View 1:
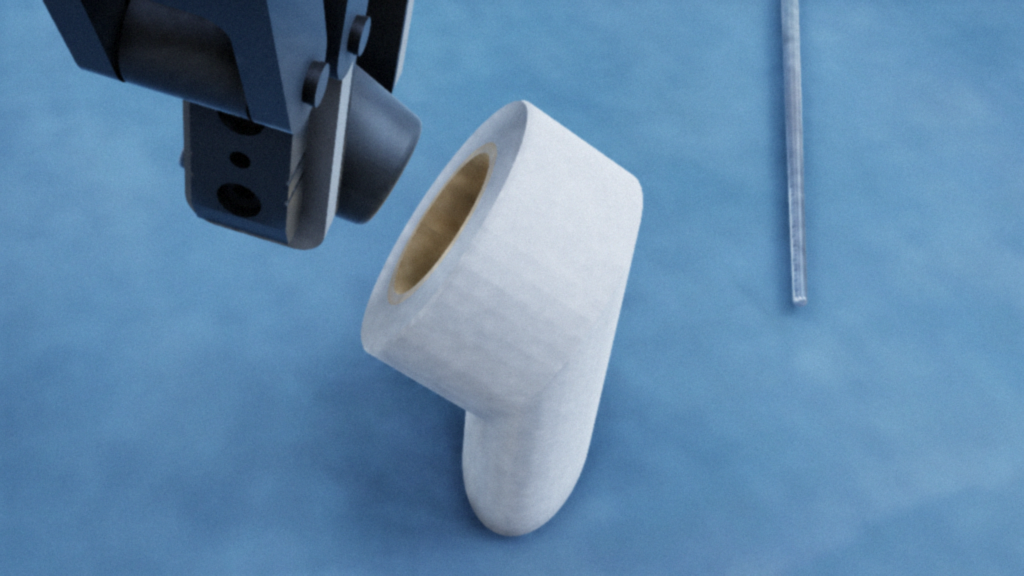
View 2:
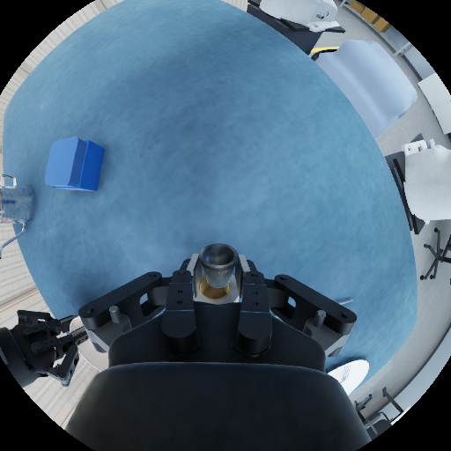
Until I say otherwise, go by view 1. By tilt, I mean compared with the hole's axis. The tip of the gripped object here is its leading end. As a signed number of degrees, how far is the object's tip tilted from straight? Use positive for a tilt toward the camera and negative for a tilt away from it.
+2.6°

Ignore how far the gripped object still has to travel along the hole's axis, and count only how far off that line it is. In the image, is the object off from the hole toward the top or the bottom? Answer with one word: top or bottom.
top

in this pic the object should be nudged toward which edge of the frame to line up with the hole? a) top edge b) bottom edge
b

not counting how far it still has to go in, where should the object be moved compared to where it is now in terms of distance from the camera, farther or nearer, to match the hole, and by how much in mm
nearer, 3 mm

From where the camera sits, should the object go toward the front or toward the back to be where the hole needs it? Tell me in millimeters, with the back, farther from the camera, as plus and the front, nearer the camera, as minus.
-3 mm

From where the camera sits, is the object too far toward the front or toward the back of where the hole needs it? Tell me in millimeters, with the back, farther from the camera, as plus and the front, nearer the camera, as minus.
+3 mm

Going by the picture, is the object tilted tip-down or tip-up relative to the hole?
tip-up

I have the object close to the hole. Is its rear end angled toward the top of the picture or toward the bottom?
Bottom

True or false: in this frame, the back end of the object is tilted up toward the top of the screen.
False
